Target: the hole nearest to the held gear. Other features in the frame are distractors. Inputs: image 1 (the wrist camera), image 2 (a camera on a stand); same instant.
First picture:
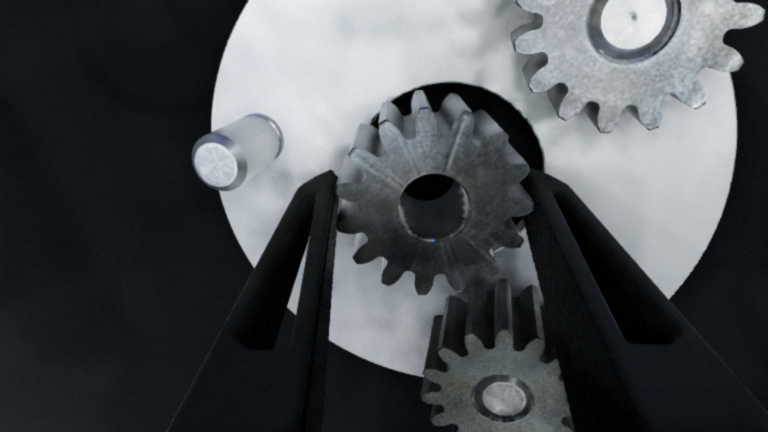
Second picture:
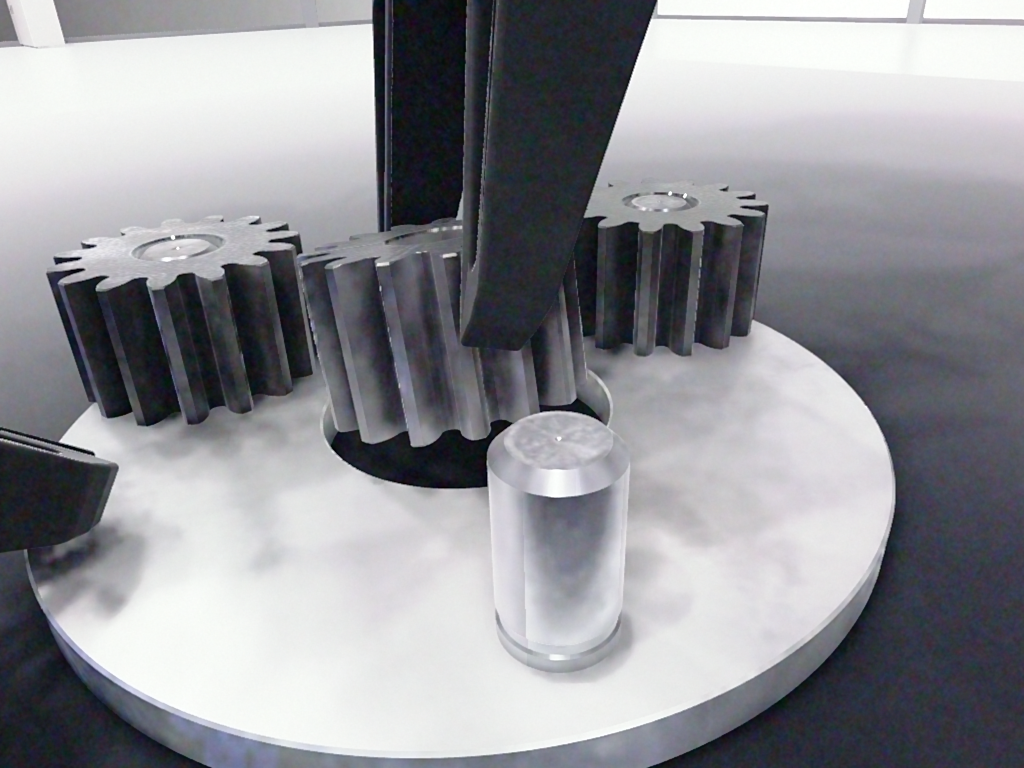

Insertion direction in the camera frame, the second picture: [0.03, 0.88, 0.47]
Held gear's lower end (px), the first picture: (426, 173)
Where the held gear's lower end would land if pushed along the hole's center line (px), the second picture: (461, 420)
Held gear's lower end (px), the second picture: (459, 392)
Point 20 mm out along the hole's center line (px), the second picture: (460, 297)
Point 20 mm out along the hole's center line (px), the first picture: (439, 205)
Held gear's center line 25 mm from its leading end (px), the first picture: (433, 206)
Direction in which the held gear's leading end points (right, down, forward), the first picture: [0.02, -0.36, 0.93]

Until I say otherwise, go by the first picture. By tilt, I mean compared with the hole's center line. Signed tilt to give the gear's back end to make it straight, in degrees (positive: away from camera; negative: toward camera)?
+5°

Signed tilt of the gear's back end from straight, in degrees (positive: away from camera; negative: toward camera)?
-5°

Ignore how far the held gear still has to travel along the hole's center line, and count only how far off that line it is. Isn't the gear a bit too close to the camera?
Yes
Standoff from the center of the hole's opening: 5 mm
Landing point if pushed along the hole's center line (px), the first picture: (428, 166)
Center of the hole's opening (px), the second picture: (467, 403)
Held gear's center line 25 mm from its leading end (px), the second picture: (434, 242)
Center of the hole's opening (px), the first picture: (447, 178)

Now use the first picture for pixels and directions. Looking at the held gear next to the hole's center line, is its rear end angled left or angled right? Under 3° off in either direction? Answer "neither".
Right

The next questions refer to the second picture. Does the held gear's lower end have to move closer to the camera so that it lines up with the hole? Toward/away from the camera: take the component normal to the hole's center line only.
No
